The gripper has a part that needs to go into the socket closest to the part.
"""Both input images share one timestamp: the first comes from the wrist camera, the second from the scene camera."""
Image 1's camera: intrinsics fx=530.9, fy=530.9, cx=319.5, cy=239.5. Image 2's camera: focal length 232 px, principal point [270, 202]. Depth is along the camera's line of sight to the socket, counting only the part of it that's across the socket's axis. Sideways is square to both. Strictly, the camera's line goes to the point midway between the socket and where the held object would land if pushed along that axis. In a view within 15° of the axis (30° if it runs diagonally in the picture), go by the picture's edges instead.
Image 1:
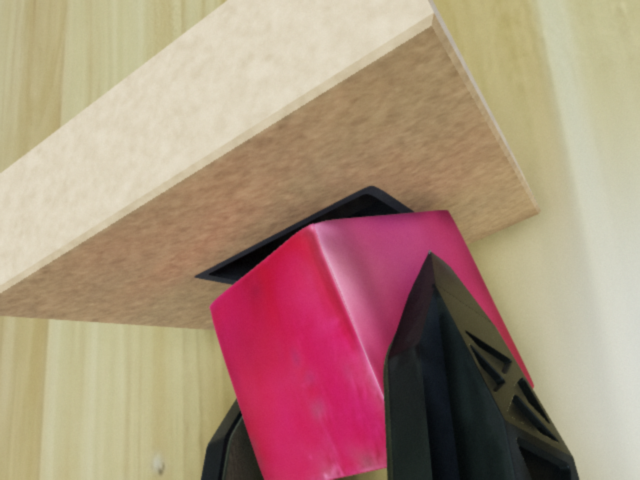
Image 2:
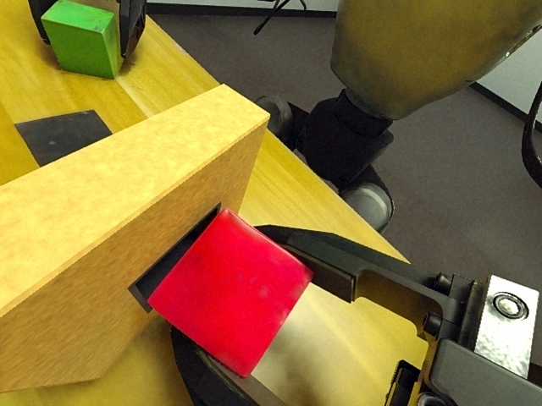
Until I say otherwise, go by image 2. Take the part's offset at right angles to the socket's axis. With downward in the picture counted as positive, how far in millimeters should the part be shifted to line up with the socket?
+5.9 mm
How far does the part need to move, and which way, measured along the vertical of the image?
5.9 mm toward the bottom
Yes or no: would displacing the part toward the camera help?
No
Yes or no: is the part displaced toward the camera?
Yes
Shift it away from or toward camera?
Away
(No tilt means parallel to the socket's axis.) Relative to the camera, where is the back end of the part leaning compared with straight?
Away from the camera
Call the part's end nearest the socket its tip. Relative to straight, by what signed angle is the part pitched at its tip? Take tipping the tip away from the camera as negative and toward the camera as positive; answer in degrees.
+7°
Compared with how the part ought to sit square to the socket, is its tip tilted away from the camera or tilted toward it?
Toward it
